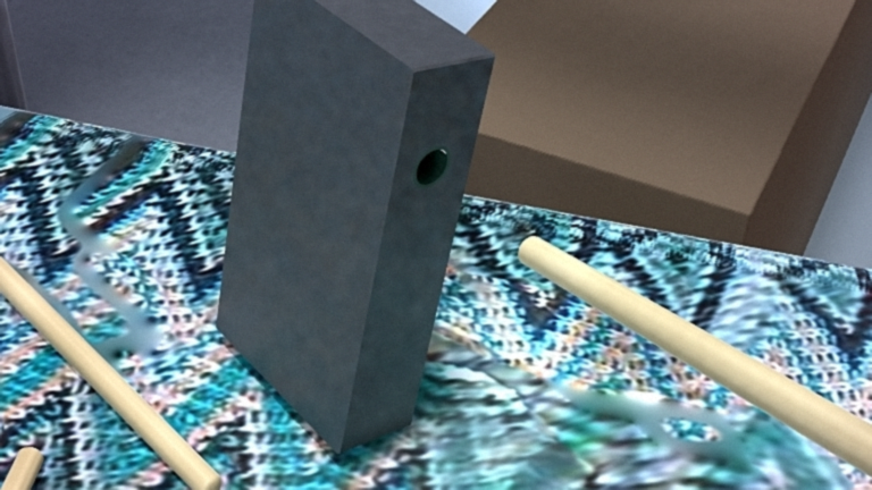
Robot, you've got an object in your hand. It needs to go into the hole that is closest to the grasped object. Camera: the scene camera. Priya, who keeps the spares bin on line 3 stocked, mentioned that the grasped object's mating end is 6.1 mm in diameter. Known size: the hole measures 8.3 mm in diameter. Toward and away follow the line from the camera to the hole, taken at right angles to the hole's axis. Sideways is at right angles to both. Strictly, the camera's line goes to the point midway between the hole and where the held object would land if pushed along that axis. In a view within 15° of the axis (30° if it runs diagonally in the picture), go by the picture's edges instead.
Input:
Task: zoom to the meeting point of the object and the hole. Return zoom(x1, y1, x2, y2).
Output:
zoom(410, 80, 690, 360)
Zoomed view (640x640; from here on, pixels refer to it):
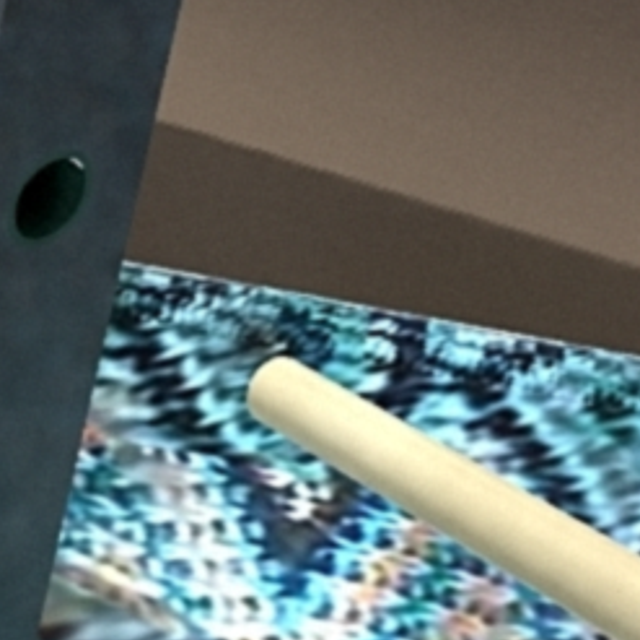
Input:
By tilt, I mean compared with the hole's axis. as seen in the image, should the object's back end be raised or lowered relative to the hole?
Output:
it should be lowered.
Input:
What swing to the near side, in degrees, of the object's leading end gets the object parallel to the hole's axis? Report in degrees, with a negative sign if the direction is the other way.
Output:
11
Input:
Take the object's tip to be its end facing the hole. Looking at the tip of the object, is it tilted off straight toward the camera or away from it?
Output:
Away
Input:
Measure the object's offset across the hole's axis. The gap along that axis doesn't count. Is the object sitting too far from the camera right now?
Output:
Yes
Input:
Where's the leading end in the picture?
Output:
(266, 384)
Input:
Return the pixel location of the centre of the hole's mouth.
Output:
(50, 198)
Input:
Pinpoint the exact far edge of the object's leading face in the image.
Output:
(285, 398)
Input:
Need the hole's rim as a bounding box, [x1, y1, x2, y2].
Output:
[15, 157, 85, 239]
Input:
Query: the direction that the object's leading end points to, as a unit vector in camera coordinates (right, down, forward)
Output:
[-0.58, -0.37, 0.72]
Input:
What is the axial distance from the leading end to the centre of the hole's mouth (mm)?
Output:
29.7
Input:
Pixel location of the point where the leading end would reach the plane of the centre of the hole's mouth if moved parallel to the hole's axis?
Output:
(49, 217)
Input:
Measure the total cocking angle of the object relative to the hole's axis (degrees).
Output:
12
